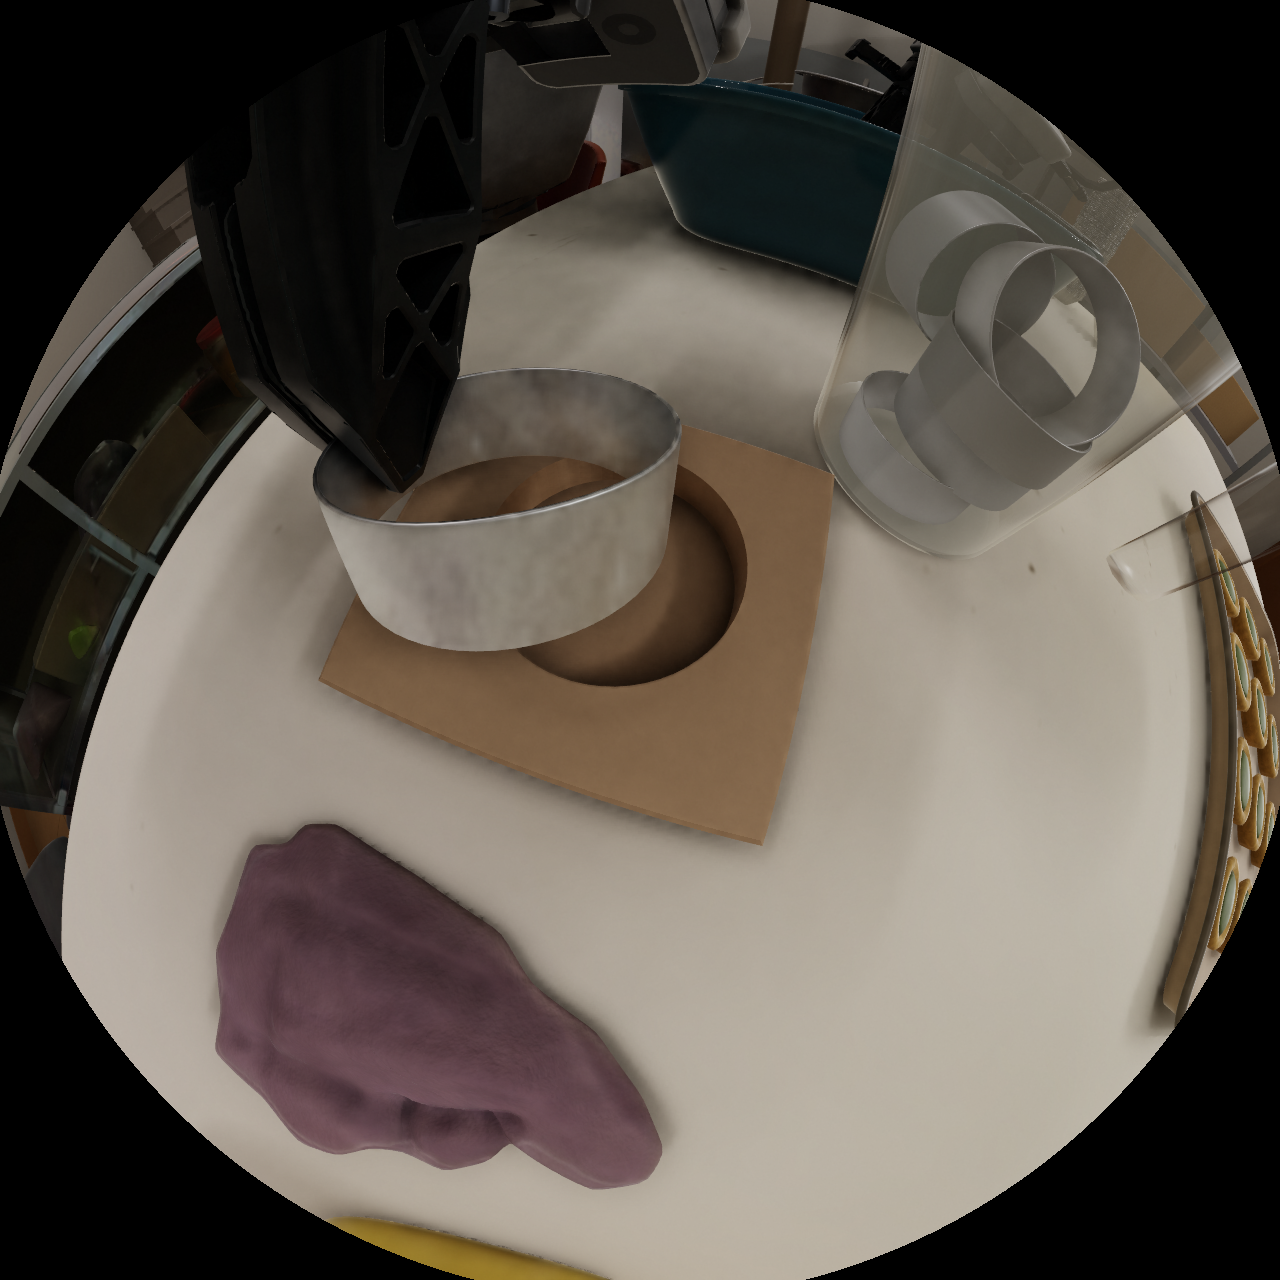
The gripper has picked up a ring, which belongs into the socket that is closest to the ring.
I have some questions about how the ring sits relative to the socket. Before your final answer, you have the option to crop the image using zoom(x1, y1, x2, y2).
zoom(120, 190, 860, 930)
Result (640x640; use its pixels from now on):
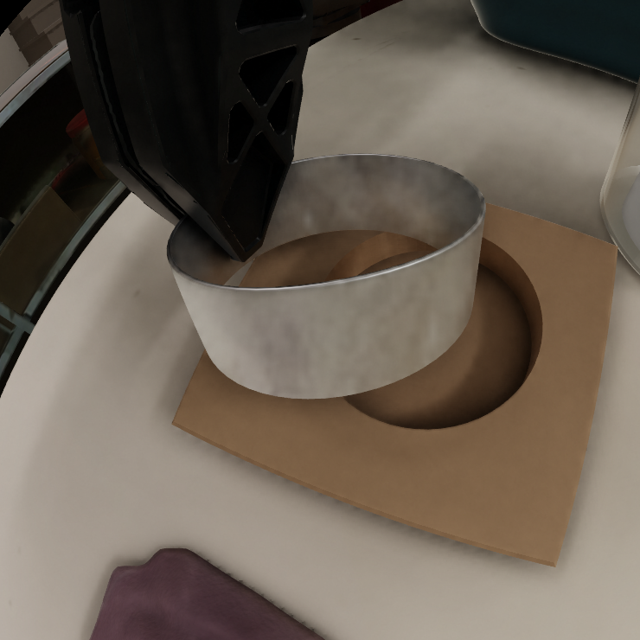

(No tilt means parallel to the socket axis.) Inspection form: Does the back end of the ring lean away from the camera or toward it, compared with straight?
The back end leans 21° away from the camera.

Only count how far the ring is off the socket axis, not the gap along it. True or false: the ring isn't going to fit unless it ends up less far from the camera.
False

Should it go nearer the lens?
No

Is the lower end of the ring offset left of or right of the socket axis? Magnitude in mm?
left, 16.4 mm

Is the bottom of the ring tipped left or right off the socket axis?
left
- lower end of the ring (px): x=334, y=291
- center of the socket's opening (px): x=426, y=312
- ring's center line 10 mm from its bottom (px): x=327, y=240
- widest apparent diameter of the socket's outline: 231 px
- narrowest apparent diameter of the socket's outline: 203 px
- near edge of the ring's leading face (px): x=348, y=396
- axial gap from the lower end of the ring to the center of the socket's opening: 17.3 mm
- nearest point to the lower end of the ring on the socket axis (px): x=426, y=265
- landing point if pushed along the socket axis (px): x=352, y=335
